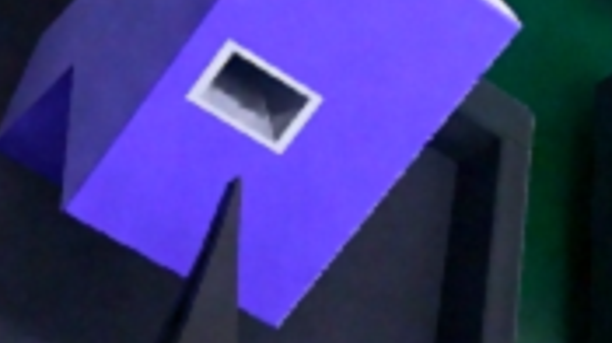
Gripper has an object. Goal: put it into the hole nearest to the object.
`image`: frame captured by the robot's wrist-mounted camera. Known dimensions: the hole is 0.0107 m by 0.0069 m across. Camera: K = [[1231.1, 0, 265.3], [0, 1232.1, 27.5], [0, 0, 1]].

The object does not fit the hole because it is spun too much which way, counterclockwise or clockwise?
clockwise

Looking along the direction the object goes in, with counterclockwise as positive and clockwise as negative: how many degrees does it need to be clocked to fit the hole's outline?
13°

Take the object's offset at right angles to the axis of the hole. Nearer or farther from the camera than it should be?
farther

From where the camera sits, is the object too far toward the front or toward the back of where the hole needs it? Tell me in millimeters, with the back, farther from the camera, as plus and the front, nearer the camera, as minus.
+2 mm

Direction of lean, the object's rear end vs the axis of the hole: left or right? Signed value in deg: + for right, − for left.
-13

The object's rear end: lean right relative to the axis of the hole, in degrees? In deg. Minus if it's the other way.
-13
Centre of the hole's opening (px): [255, 98]
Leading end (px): [234, 181]
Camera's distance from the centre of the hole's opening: 14.0 cm
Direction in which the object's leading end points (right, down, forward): [0.10, -0.42, 0.90]
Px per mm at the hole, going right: 8.8
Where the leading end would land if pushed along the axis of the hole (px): [223, 118]
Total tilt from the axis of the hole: 13°
